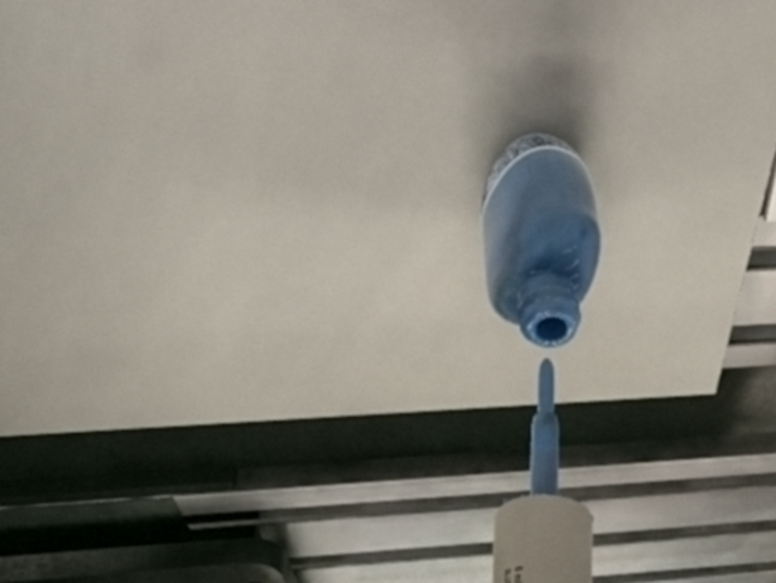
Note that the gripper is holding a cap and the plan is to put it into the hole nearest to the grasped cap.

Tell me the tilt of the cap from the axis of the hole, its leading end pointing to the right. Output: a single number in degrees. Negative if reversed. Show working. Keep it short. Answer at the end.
Leading end at (546, 359)
30 mm back along its center line: (544, 496)
If it were straight, that would be at (562, 483)
The difference has a component of 19.8 px to the left
At about 5.86 px/mm, that's 19.8 / 5.86 = 3.4 mm
Its back end leans asin(3.4 / 30) = 7° that way, so its leading end points to the right
So: 7
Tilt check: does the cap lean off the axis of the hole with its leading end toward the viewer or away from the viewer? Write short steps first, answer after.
Leading end at (546, 359)
30 mm back along its center line: (544, 496)
If it were straight, that would be at (562, 483)
The difference has a component of 12.6 px away from the viewer
At about 3.56 px/mm, that's 12.6 / 3.56 = 3.5 mm
Its back end leans asin(3.5 / 30) = 7° that way, so its leading end points toward the viewer
So: Toward
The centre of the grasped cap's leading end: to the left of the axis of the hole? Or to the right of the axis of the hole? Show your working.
Leading end at (546, 359), hole at (551, 329)
Gap along the axis ≈ 11.4 mm
Pushed straight in, it lands at (541, 320)
Its miss has a component of 8.5 px to the left
Scale that way ≈ 5.0 px/mm
Offset = 8.5 / 5.0 = 1.7 mm
So: Left
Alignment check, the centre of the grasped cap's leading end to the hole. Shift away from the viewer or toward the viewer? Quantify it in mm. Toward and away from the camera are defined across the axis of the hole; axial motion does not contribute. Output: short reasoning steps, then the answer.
Leading end at (546, 359), hole at (551, 329)
Gap along the axis ≈ 11.4 mm
Pushed straight in, it lands at (541, 320)
Its miss has a component of 10.5 px toward the viewer
Scale that way ≈ 3.73 px/mm
Offset = 10.5 / 3.73 = 2.8 mm
So: 2.8 mm away
